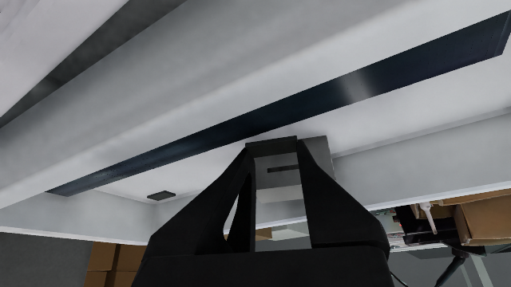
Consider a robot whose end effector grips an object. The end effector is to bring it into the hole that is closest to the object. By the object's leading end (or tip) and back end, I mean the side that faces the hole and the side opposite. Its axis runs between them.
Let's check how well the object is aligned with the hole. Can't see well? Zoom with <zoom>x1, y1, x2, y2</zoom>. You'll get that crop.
<zoom>220, 120, 320, 220</zoom>
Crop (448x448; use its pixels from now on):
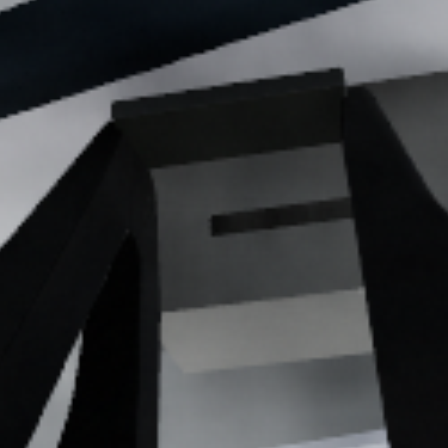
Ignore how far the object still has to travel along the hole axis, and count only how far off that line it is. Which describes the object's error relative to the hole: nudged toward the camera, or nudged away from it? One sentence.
It's nudged toward the camera.
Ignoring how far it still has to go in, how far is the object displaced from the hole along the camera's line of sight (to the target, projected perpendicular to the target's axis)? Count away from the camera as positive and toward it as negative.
-2.2 mm
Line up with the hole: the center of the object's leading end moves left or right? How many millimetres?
4.8 mm right
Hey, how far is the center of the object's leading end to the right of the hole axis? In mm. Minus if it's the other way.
-4.8
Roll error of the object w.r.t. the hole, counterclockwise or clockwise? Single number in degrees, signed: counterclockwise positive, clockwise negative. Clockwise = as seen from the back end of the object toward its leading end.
-1
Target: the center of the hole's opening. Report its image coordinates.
[302, 213]
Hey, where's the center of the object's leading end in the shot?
[246, 147]
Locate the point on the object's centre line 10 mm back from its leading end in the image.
[232, 112]
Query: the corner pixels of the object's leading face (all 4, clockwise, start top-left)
[141, 153], [353, 123], [356, 141], [141, 171]
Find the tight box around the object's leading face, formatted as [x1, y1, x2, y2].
[141, 123, 356, 171]
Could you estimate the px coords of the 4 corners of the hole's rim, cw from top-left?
[209, 215], [395, 190], [399, 212], [210, 236]
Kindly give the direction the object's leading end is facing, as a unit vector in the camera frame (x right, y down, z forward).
[0.23, 0.46, 0.86]
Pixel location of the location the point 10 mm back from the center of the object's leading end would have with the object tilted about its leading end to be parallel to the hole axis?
[234, 112]
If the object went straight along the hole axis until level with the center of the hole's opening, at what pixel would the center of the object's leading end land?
[276, 235]
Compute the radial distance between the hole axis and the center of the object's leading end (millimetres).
5.3
